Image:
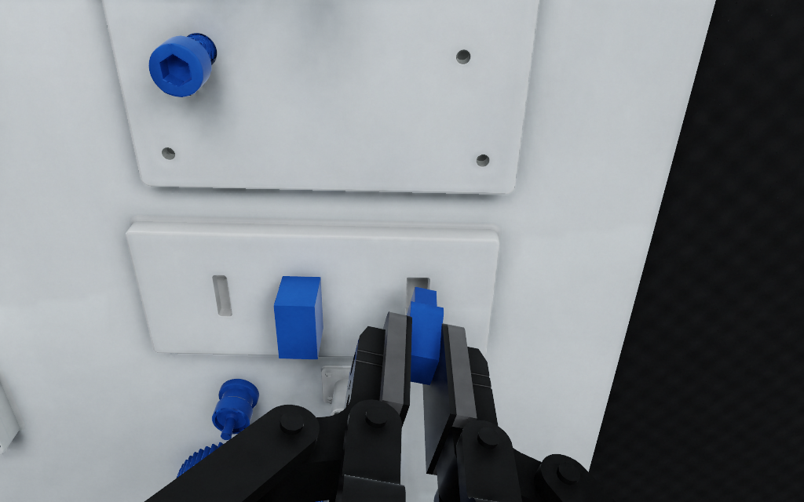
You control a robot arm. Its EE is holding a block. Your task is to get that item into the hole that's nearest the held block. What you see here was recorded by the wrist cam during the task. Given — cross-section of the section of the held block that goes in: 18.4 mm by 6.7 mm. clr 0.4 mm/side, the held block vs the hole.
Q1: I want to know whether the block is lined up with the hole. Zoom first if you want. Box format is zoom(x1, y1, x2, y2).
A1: zoom(350, 200, 550, 400)
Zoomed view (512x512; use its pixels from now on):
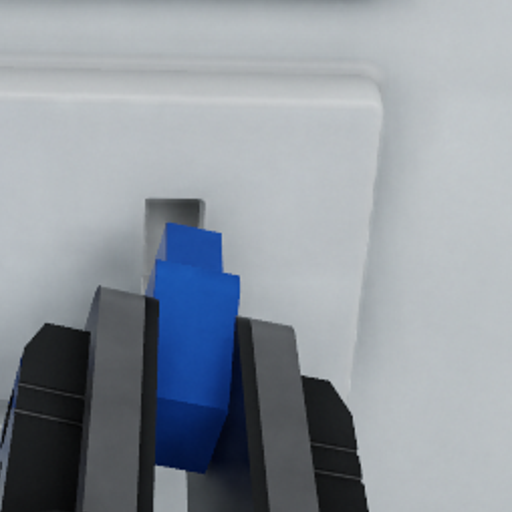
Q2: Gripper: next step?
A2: Twist the block 13° counterclockwise, as seen from its rear end. Move the block 5 mm to the far side. Then slide it straight in.
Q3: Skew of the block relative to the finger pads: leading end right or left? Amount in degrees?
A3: 0°
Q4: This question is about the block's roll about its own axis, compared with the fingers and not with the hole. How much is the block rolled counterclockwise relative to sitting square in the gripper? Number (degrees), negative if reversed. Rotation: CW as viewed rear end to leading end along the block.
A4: 1
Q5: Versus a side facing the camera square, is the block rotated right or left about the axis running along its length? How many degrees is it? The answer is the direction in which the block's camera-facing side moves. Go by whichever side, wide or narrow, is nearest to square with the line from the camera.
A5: Right, 14°
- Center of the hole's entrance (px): (173, 261)
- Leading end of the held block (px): (175, 287)
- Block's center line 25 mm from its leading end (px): (175, 430)
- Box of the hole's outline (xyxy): [143, 200, 203, 320]
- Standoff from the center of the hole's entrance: 12 mm
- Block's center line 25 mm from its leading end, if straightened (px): (178, 428)
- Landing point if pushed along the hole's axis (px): (173, 230)
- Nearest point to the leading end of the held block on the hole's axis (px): (174, 319)
